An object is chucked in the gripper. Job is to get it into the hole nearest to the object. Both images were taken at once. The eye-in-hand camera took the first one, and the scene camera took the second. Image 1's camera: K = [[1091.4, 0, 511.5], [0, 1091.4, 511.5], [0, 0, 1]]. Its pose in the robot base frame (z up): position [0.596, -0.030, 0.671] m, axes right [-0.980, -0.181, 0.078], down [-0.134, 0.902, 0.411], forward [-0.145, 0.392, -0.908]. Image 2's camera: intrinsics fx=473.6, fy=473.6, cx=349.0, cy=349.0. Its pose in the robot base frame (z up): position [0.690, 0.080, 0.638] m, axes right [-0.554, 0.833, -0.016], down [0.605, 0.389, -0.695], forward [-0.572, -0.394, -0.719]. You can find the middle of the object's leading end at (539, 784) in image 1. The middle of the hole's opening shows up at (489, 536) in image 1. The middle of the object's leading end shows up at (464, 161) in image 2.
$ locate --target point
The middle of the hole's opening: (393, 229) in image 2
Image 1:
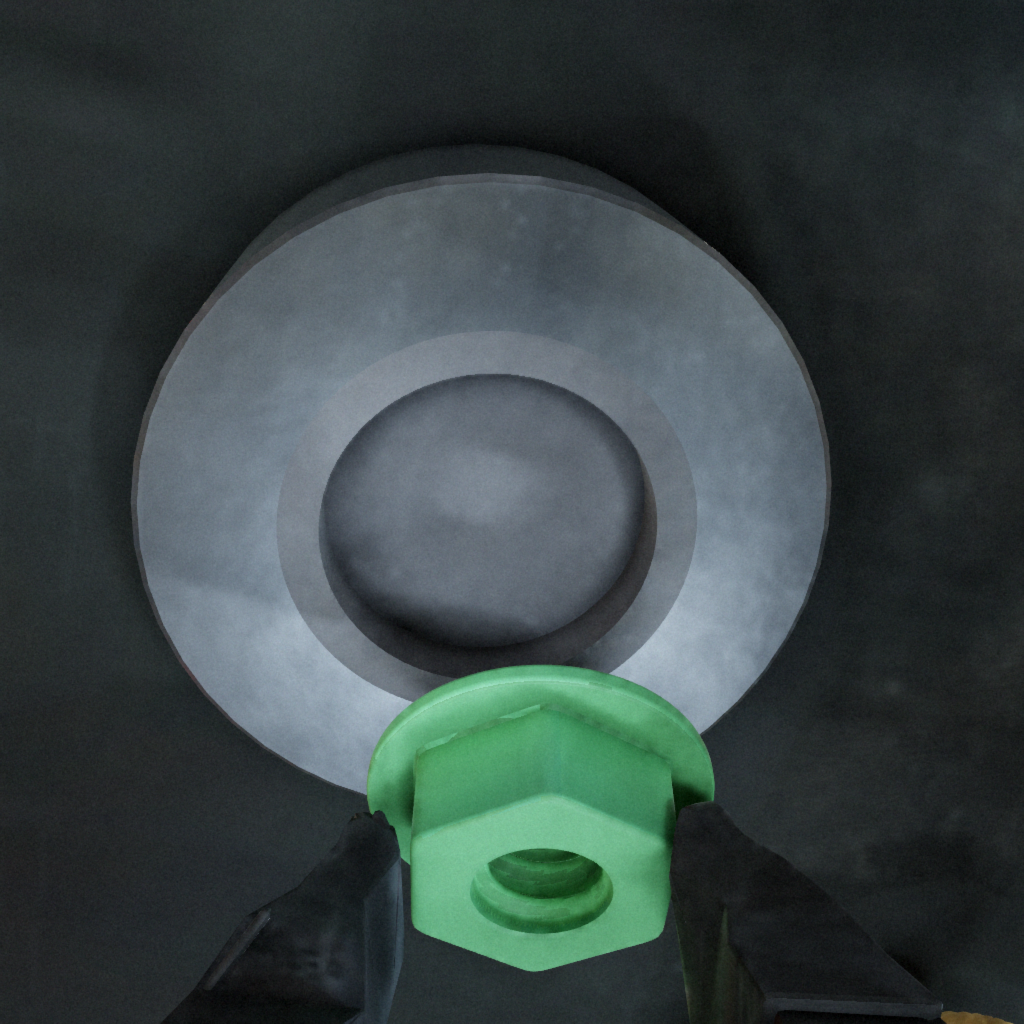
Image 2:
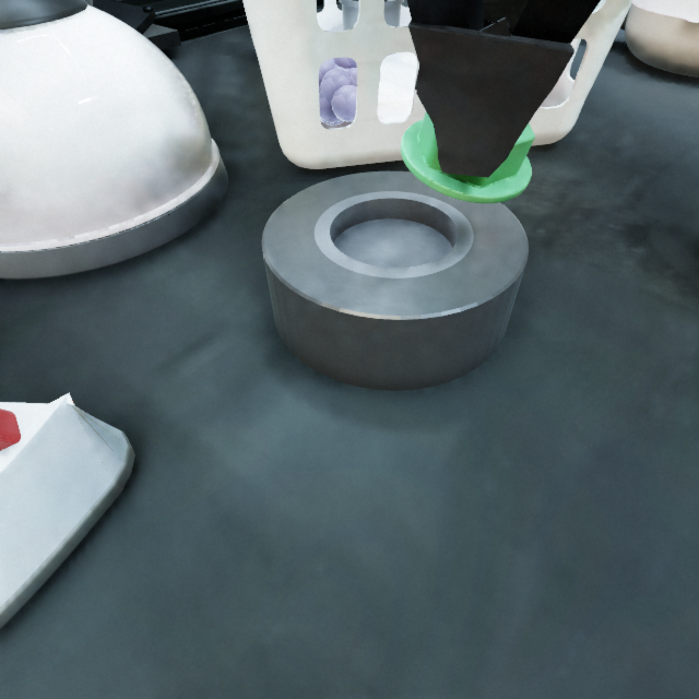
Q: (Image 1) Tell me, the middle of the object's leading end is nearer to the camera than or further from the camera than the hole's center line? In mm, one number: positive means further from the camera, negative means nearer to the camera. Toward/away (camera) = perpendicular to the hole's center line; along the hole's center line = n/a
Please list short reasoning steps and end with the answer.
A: Image 1: leading end at (539, 784), hole at (489, 536)
Image 2: leading end at (464, 161), hole at (393, 229)
Let g be the gap along the axis, d the offset away from image 1's camera, and s the offset to the right in image 1
s ≈ 1.4 mm
In image 1 it looks 25.3 mm out along the axis: 0.44 g + 0.9 d - 0.01 s = 25.3
In image 2 it looks 17.9 mm out along the axis: 0.85 g - 0.09 d + 0.52 s = 17.9
Solving: g = 22.0 mm, d = 17.4 mm
So: 17.4

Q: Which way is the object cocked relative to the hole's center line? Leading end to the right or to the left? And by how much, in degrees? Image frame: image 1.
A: 6° right

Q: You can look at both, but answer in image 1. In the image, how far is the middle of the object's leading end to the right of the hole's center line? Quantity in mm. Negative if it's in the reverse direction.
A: 1.4

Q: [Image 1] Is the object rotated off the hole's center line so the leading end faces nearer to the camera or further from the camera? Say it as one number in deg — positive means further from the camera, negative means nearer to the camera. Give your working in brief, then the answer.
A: Leading end at (539, 784)
10 mm back along its center line: (541, 869)
If it were straight, that would be at (550, 853)
The difference has a component of 16.8 px further from the camera
At about 8.36 px/mm, that's 16.8 / 8.36 = 2.0 mm
Its rear end leans asin(2.0 / 10) = 12° that way, so its leading end points nearer to the camera
So: -12

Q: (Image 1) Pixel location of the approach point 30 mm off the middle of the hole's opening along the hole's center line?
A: (510, 685)

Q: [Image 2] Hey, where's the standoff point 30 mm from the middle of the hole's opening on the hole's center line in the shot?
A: (399, 125)

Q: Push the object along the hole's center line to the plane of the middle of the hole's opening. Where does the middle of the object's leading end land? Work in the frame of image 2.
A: (452, 235)

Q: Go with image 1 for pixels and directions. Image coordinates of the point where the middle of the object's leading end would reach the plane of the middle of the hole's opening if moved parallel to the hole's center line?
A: (521, 665)
